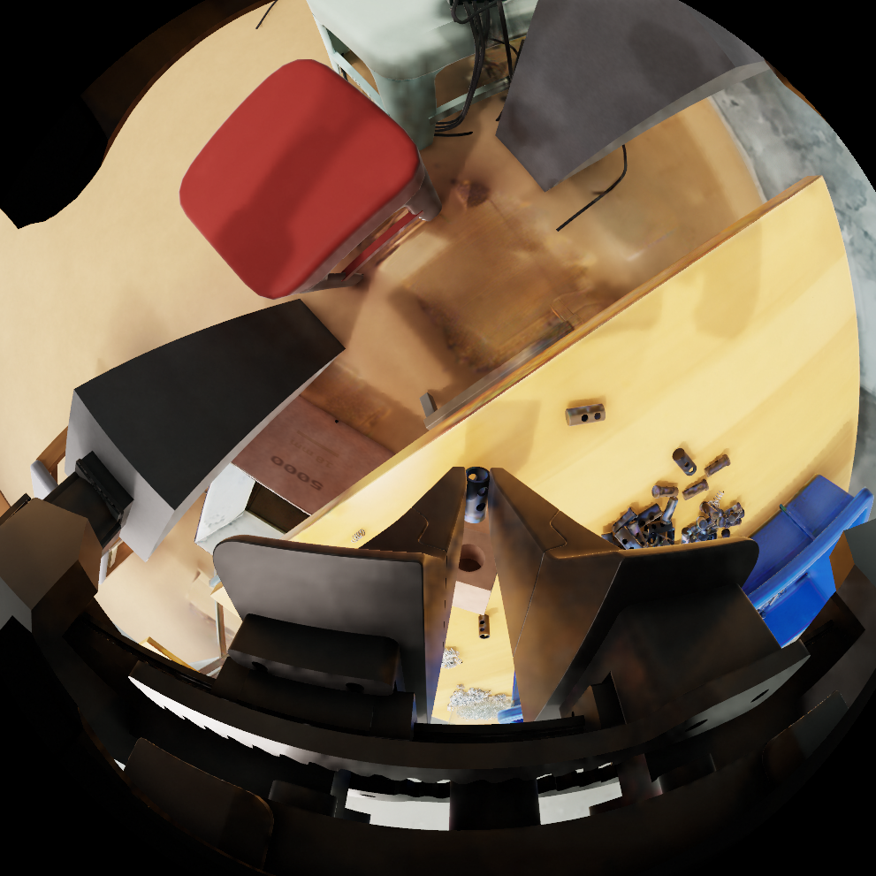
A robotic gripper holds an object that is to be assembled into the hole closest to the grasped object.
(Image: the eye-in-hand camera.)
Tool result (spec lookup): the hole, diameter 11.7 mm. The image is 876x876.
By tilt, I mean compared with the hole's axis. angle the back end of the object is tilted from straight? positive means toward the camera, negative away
-8.5°
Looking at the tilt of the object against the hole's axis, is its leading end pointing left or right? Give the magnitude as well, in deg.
right, 0.9°
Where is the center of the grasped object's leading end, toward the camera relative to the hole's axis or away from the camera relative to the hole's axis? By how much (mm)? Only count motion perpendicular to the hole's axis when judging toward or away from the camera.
away, 9 mm
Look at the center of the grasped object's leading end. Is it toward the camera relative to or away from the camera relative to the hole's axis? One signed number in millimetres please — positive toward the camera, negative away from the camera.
-9
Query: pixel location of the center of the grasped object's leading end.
[473, 515]
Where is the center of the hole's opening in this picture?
[468, 557]
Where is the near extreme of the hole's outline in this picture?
[467, 571]
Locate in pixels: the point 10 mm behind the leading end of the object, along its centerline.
[475, 493]
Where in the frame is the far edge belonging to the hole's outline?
[470, 544]
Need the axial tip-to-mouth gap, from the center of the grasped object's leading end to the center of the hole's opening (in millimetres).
14 mm
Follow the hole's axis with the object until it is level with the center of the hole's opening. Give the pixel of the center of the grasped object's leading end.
[470, 537]
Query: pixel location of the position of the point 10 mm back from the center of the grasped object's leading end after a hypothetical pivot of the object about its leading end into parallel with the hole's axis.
[475, 496]
